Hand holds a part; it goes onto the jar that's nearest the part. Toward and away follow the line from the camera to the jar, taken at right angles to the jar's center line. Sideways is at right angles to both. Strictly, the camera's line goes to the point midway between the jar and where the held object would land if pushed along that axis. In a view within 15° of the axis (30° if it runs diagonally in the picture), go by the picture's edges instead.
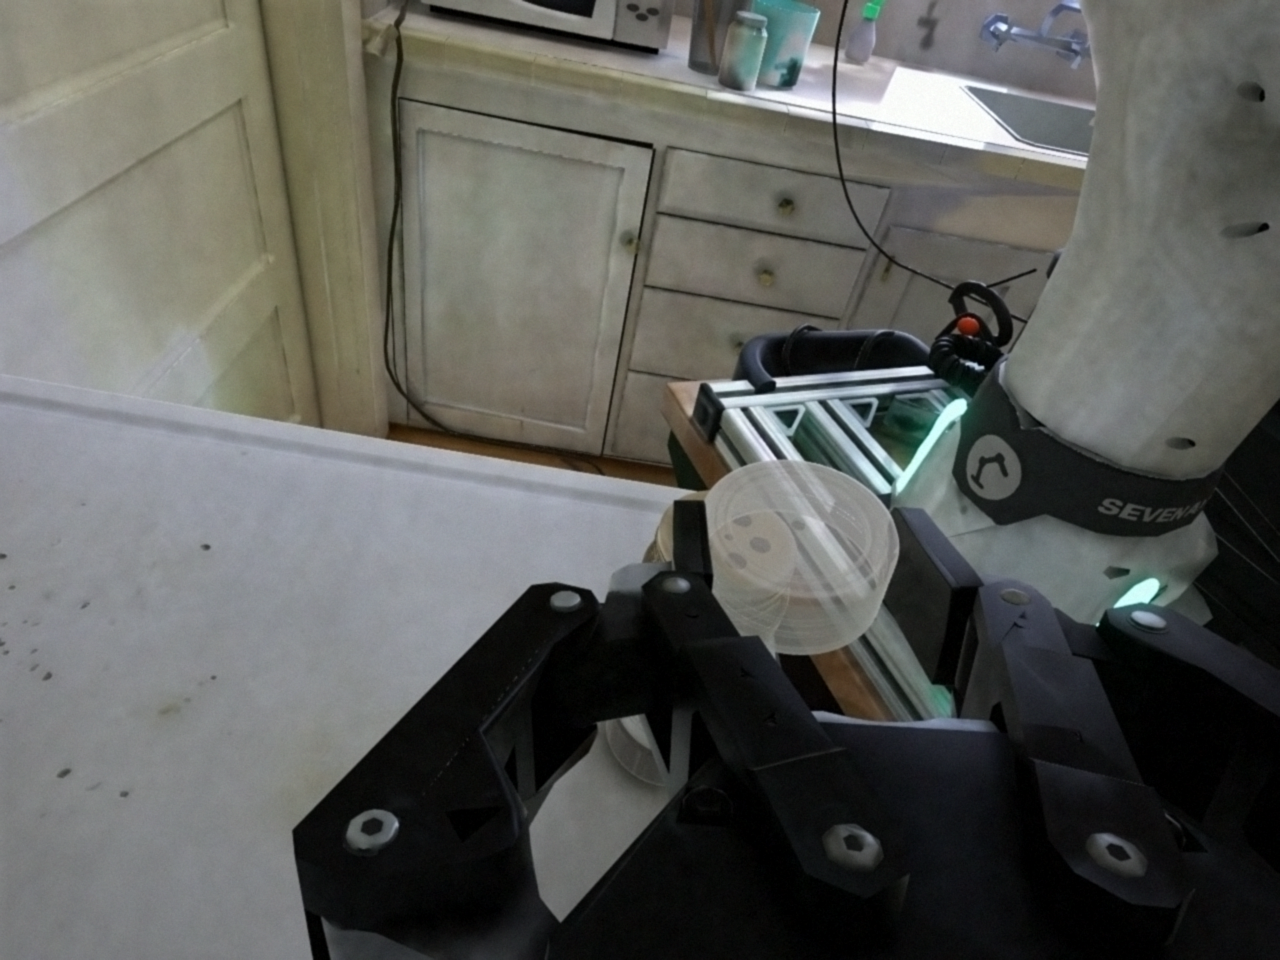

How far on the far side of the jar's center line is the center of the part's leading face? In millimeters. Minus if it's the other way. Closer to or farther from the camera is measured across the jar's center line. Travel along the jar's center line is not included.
-23.2

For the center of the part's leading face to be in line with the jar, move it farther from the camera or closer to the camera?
farther

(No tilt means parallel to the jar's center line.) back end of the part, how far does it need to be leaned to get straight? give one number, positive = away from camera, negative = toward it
+5°

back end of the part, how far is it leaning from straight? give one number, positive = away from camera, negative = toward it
-5°

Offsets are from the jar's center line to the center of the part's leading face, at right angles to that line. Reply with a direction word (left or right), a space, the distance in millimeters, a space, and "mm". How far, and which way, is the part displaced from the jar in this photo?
right 16.9 mm

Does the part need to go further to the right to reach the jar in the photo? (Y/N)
N

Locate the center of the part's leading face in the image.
[786, 575]

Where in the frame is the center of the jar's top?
[729, 536]

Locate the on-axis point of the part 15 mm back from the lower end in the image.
[796, 532]

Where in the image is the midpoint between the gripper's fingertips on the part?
[790, 536]

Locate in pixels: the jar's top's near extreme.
[708, 584]

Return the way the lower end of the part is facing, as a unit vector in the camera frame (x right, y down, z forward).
[-0.01, 0.72, 0.69]

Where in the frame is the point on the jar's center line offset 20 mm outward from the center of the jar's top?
[747, 483]

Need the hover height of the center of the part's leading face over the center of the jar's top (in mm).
16.3 mm

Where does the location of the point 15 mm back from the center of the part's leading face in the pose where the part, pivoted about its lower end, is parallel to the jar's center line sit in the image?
[805, 531]

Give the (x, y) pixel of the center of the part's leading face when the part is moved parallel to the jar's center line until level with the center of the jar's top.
[767, 618]
